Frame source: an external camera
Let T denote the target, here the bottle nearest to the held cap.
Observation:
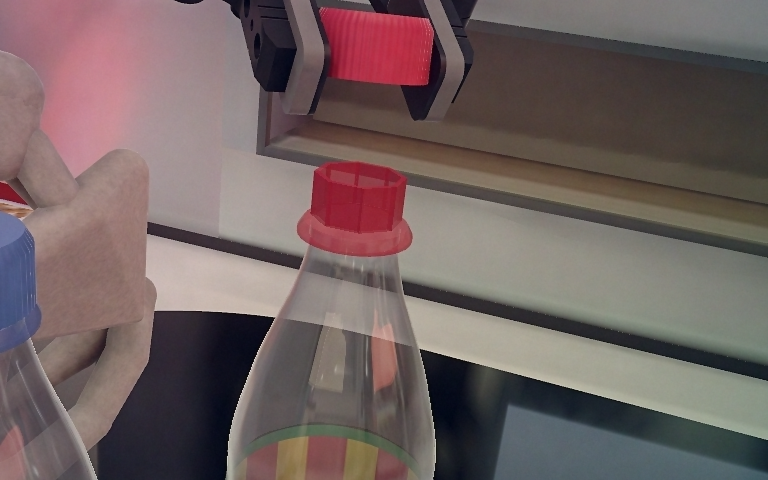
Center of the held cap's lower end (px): (368, 77)
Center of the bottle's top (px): (360, 174)
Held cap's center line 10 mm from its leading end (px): (372, 37)
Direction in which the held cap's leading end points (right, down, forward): [-0.10, 0.96, 0.25]
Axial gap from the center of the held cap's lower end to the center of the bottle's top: 26.3 mm
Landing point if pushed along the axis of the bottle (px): (358, 175)
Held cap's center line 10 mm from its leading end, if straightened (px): (372, 37)
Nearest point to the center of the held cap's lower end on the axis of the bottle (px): (371, 76)
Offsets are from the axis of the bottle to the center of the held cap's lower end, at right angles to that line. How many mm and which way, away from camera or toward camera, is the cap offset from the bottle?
1.6 mm toward the camera.
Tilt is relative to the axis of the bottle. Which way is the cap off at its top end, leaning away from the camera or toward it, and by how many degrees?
Away from the camera, 6°
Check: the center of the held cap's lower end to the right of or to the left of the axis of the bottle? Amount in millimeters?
0.5 mm left
